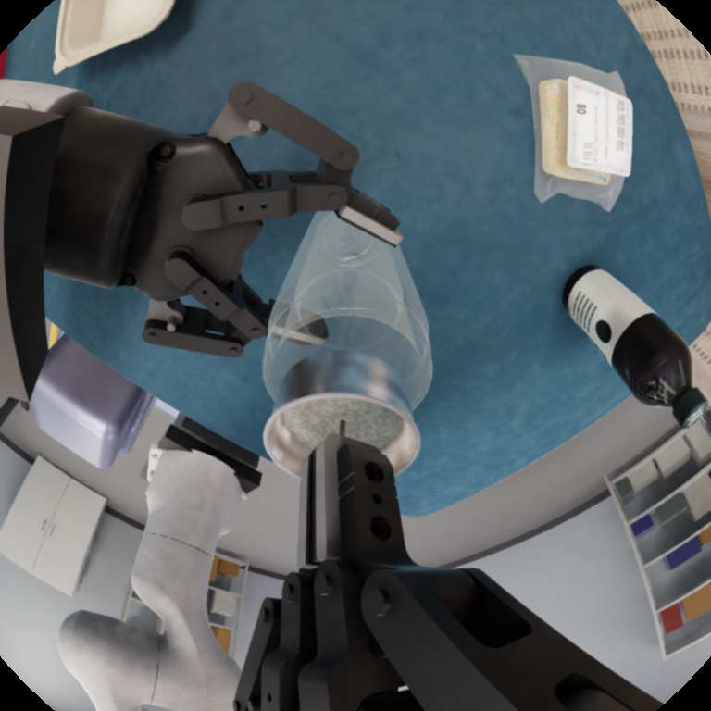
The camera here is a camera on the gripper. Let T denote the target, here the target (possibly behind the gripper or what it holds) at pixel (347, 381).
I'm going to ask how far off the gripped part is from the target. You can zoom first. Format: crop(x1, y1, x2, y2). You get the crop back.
crop(190, 210, 510, 530)
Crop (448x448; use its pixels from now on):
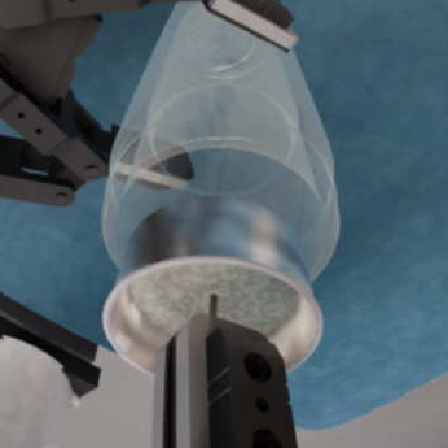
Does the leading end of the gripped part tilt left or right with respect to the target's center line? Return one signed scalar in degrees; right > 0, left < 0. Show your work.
Leading end at (215, 268)
10 mm back along its center line: (213, 297)
If it were straight, that would be at (214, 297)
The difference has a component of 0.2 px left
At about 4.05 px/mm, that's 0.2 / 4.05 = 0.0 mm
Its rear end leans asin(0.0 / 10) = 0° that way
Answer: 0
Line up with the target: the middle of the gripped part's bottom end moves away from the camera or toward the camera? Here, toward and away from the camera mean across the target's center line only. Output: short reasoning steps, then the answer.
Leading end at (215, 268), target at (220, 240)
Gap along the axis ≈ 2.5 mm
Pushed straight in, it lands at (215, 262)
Its miss has a component of 21.8 px away from the camera
Scale that way ≈ 2.76 px/mm
Offset = 21.8 / 2.76 = 7.9 mm
Answer: Toward
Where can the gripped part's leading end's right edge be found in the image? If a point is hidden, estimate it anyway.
(304, 271)
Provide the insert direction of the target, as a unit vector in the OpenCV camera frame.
[0.00, -0.62, 0.79]
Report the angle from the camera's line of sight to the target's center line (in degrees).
43
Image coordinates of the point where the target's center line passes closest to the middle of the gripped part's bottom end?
(220, 247)
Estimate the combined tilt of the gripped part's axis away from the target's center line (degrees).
0
